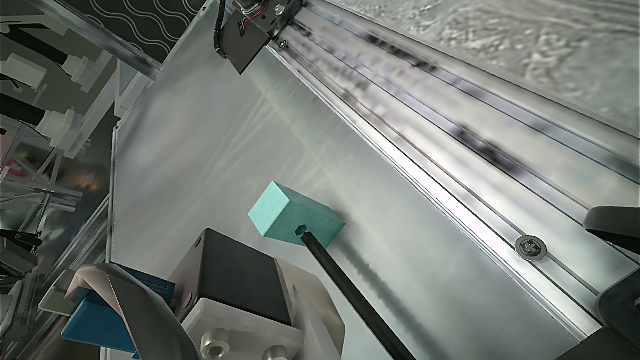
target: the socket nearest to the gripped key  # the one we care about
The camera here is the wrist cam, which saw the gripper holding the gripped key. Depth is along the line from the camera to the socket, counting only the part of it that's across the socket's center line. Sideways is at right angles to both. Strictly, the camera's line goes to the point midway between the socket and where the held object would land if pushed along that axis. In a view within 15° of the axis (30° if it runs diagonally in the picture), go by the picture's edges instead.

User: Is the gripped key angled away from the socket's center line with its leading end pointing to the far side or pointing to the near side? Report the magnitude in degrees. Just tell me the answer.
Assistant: 1° to the far side

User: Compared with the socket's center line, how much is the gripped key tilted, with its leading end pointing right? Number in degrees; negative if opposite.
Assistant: 0
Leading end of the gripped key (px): (306, 236)
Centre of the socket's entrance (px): (300, 229)
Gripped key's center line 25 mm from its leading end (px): (327, 263)
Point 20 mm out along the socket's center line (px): (317, 250)
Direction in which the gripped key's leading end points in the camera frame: [-0.55, -0.50, 0.67]
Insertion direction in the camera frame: [-0.55, -0.51, 0.66]

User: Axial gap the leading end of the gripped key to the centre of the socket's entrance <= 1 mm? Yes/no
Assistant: No
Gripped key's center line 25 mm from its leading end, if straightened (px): (327, 263)
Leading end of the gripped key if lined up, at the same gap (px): (304, 234)
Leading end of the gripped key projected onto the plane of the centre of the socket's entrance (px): (302, 231)
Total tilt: 1°
